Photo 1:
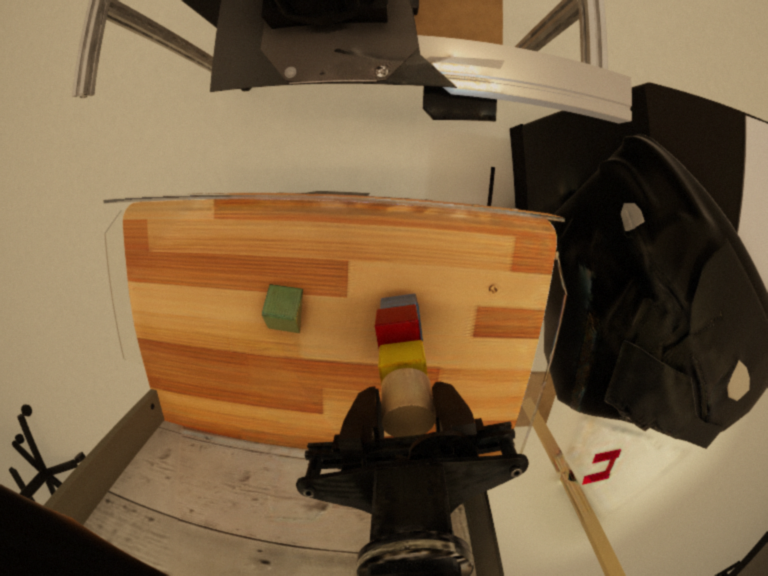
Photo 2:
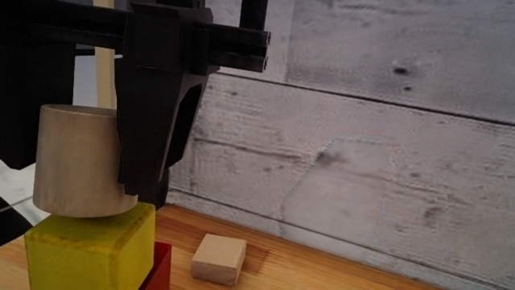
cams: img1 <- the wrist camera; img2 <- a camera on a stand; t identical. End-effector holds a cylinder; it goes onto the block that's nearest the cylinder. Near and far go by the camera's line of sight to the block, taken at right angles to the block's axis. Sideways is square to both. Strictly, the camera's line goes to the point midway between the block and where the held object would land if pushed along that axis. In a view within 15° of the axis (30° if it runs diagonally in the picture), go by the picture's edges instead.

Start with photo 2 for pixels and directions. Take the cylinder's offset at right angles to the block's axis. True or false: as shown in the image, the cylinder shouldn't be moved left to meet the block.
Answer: True
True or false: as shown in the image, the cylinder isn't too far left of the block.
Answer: False
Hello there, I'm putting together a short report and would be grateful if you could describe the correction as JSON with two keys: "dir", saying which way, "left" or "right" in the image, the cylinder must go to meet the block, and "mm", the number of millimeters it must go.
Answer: {"dir": "right", "mm": 2.1}
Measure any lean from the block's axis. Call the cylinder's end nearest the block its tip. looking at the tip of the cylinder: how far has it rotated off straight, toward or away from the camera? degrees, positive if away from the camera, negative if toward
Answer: -10°
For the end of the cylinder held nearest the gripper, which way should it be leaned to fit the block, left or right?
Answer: left
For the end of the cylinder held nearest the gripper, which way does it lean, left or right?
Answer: right
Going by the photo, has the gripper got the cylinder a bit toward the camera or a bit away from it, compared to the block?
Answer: A bit toward the camera, 1.9 mm.
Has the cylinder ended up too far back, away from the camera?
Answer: No
